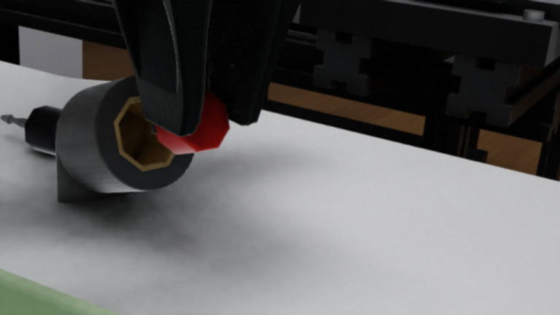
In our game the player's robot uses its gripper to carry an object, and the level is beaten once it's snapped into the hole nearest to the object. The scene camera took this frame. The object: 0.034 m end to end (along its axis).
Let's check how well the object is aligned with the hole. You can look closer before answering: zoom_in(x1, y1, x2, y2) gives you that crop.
zoom_in(100, 40, 270, 210)
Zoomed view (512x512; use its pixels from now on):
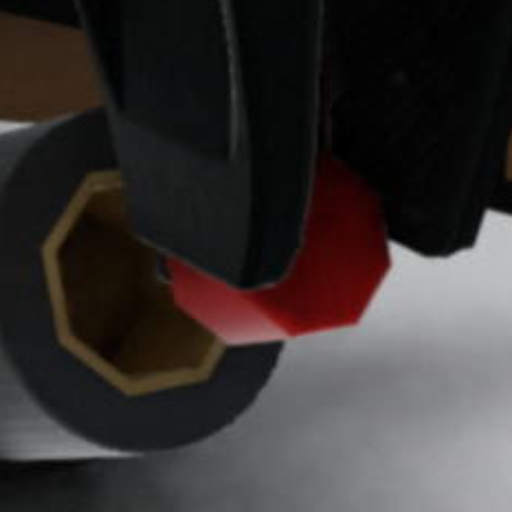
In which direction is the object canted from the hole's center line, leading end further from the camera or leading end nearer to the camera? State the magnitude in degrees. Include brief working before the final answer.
If it were straight, the object would be seen about 32° from end-on
It's seen about 26° from end-on
Its rear end leans 32 - 26 = 6° nearer to the camera, so its leading end points further from the camera
=> further, 6 deg
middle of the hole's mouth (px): [148, 278]
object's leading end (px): [155, 269]
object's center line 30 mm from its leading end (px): [292, 246]
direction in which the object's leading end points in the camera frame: [-0.57, 0.04, 0.82]
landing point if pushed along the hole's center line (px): [144, 271]
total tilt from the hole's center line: 6 deg
